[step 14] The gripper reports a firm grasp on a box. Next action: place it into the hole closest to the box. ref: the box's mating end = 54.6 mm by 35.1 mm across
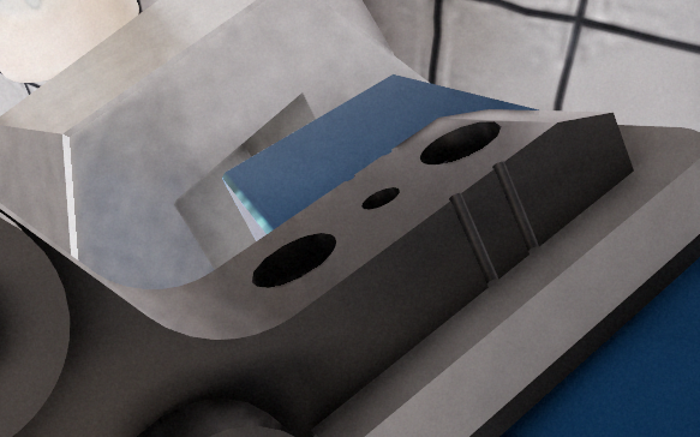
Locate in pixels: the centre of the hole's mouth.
(300, 251)
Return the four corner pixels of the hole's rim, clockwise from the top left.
(169, 197), (302, 92), (404, 295), (297, 403)
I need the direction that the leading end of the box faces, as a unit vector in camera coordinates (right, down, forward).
[-0.26, -0.23, 0.94]
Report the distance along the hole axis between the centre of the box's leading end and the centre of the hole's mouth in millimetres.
22.4 mm
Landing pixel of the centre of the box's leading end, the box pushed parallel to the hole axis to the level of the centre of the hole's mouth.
(295, 231)
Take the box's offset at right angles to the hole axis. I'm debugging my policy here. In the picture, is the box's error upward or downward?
Upward
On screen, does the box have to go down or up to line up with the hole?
Down
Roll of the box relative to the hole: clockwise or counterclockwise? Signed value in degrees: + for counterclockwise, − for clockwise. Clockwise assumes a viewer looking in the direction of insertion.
-3.1
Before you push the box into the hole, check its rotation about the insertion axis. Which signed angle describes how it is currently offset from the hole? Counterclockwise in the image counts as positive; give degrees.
-3.1°
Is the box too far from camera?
No
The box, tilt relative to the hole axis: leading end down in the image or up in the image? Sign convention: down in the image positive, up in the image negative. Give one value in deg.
-12.2
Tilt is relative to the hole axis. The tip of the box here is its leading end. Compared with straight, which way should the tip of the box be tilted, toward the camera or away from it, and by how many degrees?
Toward the camera, 19.3°
